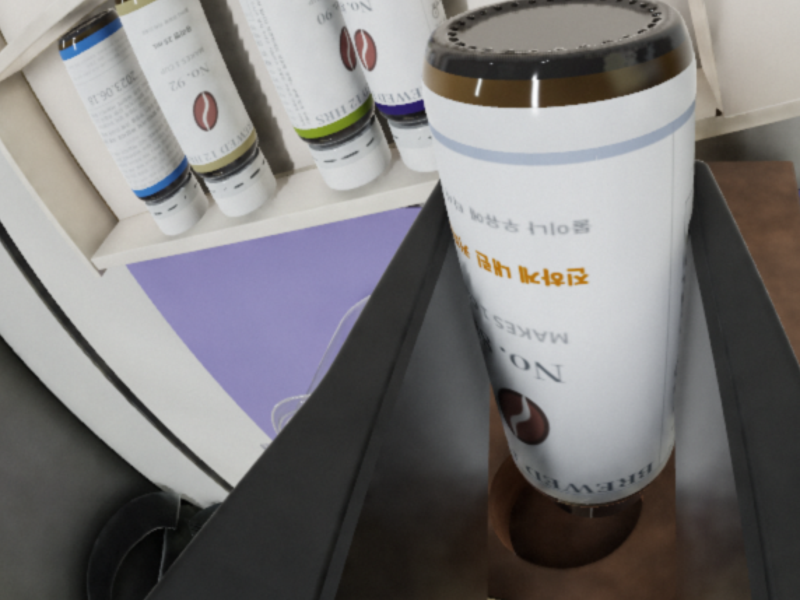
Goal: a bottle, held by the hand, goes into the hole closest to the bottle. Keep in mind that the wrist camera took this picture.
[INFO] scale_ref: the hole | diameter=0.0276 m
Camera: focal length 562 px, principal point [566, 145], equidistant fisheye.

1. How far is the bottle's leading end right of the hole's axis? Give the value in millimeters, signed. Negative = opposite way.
6.5
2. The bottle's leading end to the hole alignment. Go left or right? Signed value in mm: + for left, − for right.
6.5
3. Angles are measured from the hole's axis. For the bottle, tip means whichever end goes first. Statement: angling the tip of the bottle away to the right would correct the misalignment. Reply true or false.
true
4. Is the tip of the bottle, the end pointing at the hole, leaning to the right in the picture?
No
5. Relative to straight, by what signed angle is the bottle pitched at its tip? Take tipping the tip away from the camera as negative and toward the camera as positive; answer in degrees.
+5°
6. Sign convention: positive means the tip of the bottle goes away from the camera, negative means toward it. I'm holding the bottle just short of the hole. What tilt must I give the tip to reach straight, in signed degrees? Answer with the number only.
5
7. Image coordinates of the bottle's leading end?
[595, 469]
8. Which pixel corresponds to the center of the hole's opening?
[564, 496]
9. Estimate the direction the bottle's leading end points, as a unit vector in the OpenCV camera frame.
[0.08, 0.89, 0.46]
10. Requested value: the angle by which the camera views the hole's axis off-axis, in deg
22°
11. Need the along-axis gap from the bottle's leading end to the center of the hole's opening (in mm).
11.4 mm
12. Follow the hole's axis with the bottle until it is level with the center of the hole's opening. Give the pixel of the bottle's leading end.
[602, 493]
